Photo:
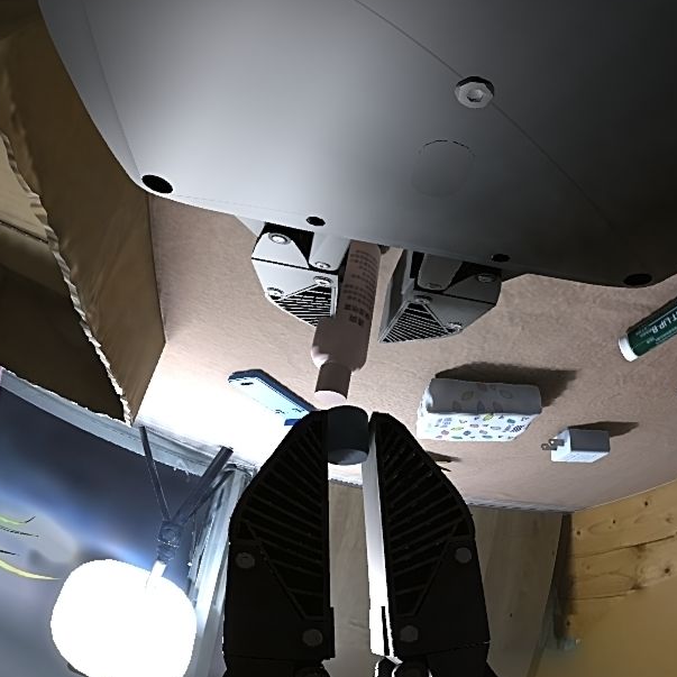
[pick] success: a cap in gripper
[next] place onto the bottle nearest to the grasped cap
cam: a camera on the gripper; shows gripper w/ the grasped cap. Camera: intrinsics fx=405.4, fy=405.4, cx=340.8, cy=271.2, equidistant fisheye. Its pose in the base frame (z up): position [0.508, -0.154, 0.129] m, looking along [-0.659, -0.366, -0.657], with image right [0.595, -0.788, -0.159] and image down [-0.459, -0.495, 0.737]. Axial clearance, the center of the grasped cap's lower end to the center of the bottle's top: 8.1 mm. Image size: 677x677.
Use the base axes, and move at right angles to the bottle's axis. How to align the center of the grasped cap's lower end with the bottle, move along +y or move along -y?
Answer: +y

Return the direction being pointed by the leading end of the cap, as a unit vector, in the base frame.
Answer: [-0.22, 0.06, -0.97]

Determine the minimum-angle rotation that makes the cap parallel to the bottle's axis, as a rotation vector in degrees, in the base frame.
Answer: [-4, -13, 0]

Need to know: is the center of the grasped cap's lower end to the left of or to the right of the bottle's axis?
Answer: right

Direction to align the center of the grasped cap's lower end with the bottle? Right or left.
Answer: left

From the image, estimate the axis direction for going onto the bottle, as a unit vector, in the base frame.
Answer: [0.00, 0.00, -1.00]

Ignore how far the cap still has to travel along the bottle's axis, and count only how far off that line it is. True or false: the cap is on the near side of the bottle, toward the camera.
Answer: True

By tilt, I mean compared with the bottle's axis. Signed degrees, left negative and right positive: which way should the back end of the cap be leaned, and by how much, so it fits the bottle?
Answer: -10°

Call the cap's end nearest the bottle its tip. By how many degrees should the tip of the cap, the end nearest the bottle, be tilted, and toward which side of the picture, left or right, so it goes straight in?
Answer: 10° to the right

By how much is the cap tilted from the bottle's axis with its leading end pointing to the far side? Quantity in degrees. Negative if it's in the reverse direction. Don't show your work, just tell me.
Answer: 9

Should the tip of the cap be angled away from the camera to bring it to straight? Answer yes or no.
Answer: no

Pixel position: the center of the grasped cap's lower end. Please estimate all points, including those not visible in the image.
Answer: (344, 415)

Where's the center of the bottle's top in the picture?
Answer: (330, 397)

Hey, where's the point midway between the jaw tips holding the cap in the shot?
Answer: (345, 429)

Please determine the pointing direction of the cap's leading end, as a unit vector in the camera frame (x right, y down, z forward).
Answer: [-0.03, -0.65, 0.76]

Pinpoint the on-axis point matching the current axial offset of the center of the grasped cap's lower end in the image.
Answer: (326, 419)

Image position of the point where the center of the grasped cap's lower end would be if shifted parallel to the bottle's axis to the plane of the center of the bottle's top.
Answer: (348, 393)
